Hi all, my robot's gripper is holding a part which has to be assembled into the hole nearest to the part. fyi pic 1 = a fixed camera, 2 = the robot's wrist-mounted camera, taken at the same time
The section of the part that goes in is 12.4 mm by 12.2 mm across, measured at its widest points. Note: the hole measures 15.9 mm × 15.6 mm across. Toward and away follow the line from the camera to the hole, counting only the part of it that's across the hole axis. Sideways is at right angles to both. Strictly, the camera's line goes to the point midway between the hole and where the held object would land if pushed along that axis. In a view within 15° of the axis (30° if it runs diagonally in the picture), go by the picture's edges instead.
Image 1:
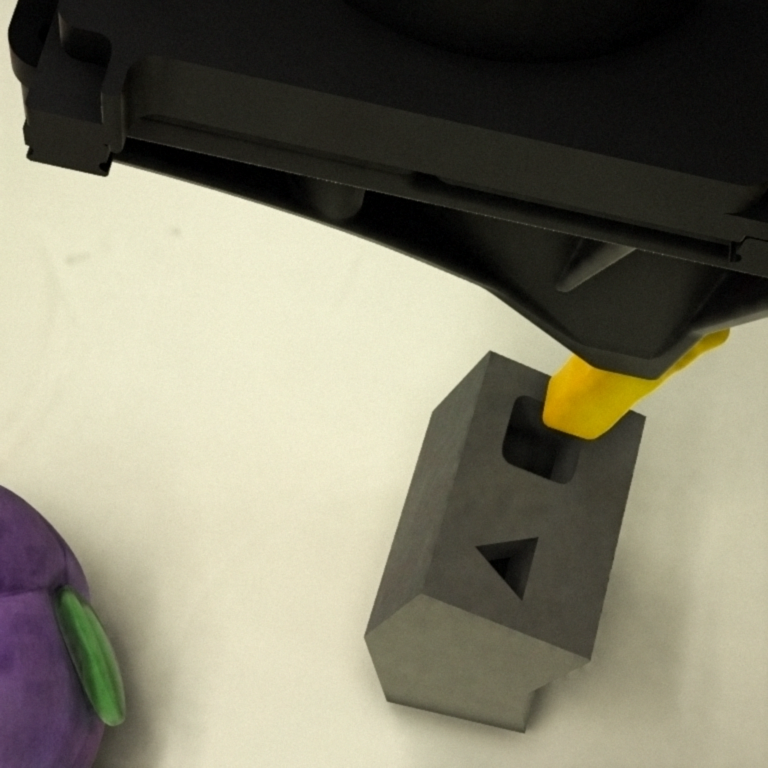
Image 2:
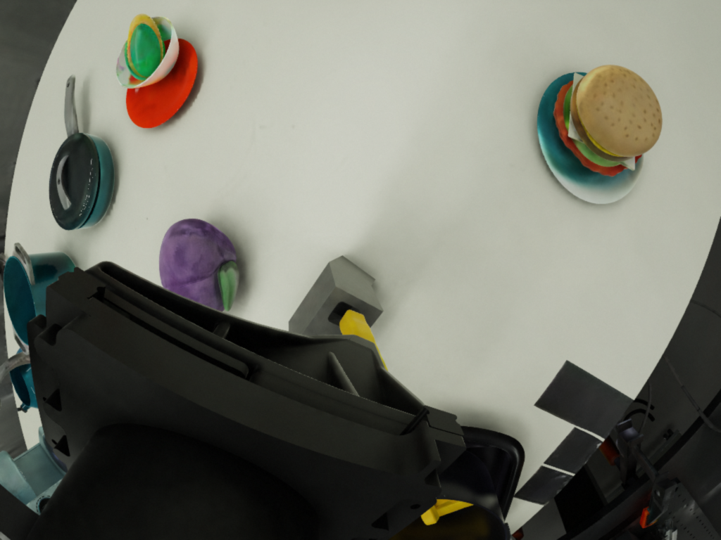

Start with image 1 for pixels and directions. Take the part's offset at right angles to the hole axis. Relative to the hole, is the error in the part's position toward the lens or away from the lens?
Away from the lens

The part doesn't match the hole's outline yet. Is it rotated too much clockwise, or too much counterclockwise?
It's rotated too much counterclockwise.

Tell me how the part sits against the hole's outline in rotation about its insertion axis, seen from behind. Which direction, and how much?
Counterclockwise, 5.1 degrees

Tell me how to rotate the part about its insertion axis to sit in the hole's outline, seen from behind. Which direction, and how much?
Clockwise, 5.1 degrees

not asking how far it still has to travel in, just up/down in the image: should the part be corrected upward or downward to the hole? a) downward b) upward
a

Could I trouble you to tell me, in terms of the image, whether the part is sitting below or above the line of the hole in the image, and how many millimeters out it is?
Above, 1.1 mm
